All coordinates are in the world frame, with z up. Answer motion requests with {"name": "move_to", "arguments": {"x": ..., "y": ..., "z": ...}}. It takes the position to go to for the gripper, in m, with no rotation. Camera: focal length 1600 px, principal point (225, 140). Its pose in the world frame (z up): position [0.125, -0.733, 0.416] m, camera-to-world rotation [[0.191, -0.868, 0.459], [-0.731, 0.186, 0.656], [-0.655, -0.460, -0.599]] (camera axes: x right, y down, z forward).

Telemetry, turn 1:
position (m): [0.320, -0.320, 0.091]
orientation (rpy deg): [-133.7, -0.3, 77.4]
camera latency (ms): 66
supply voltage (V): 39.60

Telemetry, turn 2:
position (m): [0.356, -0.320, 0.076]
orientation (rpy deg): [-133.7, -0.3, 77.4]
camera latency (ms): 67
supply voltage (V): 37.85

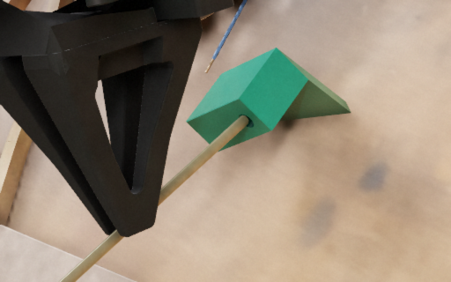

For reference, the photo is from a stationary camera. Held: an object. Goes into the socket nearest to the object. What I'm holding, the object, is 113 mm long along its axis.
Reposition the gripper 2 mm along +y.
{"name": "move_to", "arguments": {"x": 0.356, "y": -0.318, "z": 0.076}}
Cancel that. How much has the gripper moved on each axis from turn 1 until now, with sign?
[0.036, 0.000, -0.015]
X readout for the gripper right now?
0.356
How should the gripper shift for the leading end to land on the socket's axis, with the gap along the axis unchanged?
{"name": "move_to", "arguments": {"x": 0.356, "y": -0.319, "z": 0.075}}
